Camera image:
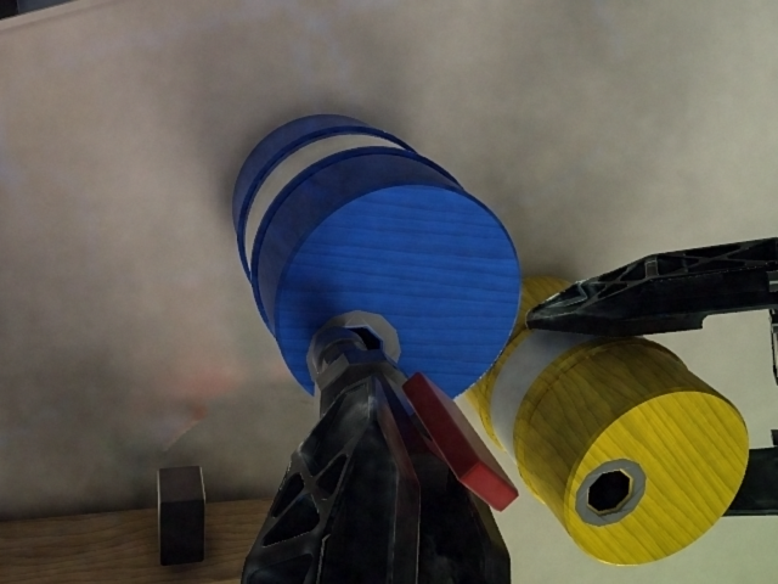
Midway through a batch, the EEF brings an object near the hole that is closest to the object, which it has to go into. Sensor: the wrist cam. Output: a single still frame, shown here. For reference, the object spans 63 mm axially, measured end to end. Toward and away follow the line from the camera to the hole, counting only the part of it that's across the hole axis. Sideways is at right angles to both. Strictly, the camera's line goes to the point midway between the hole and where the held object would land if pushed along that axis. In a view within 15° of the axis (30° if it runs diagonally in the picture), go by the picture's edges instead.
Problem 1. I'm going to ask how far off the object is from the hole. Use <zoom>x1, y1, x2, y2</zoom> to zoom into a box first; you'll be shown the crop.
<zoom>240, 220, 420, 400</zoom>
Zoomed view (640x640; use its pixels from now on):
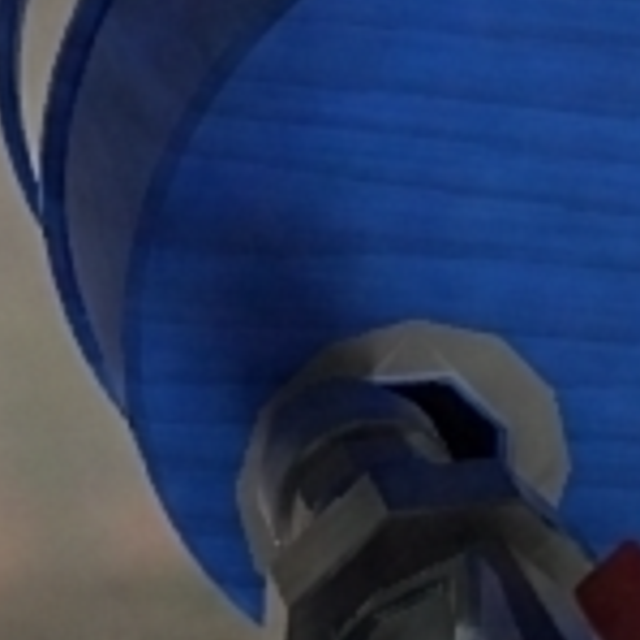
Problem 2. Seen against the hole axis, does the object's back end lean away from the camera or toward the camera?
away
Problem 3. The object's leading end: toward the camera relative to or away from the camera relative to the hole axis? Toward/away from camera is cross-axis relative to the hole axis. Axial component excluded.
toward
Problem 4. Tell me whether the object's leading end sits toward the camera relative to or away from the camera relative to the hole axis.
toward
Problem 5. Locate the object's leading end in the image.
(332, 441)
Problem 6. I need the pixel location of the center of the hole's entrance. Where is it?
(405, 480)
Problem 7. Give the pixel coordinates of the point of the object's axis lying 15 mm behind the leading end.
(400, 566)
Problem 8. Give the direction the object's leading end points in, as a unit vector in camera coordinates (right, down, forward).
[-0.33, -0.44, 0.84]
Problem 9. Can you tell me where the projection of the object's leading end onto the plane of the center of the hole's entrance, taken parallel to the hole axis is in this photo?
(325, 427)
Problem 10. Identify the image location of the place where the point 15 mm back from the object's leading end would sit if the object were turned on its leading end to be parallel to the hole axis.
(388, 547)
